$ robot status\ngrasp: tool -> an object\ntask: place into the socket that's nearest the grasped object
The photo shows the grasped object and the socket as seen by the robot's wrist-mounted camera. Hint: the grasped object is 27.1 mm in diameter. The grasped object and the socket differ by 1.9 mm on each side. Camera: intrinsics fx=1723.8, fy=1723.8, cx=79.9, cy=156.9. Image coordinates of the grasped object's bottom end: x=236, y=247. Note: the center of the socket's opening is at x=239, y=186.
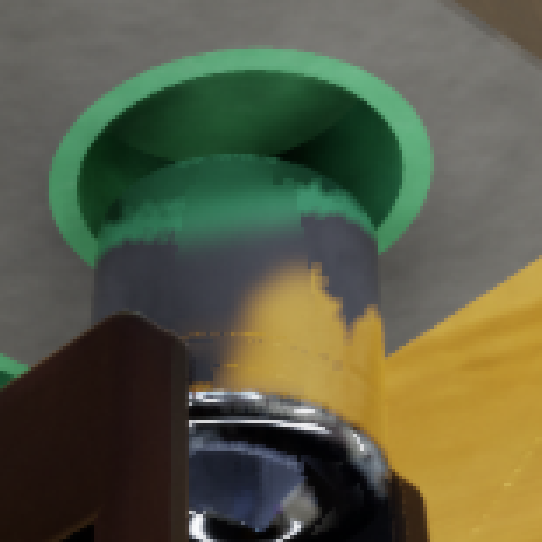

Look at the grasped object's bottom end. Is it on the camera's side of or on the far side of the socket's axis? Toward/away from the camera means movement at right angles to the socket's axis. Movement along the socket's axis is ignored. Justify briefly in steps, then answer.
Leading end at x=236, y=247, socket at x=239, y=186
Gap along the axis ≈ 1.4 mm
Pushed straight in, it lands at x=235, y=235
Its miss has a component of 48.5 px away from the camera
Scale that way ≈ 6.73 px/mm
Offset = 48.5 / 6.73 = 7.2 mm
Final answer: far side
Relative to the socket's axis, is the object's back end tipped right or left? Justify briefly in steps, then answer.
Leading end at x=236, y=247
20 mm back along its center line: x=233, y=418
If it were straight, that would be at x=256, y=419
The difference has a component of 22.8 px left
At about 11.2 px/mm, that's 22.8 / 11.2 = 2.0 mm
Its back end leans asin(2.0 / 20) = 6° that way, so its leading end points right
Final answer: left
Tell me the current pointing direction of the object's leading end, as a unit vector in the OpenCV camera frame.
[0.08, -0.73, 0.68]
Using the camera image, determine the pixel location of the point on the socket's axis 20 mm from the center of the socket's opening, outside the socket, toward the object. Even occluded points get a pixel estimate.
x=260, y=358
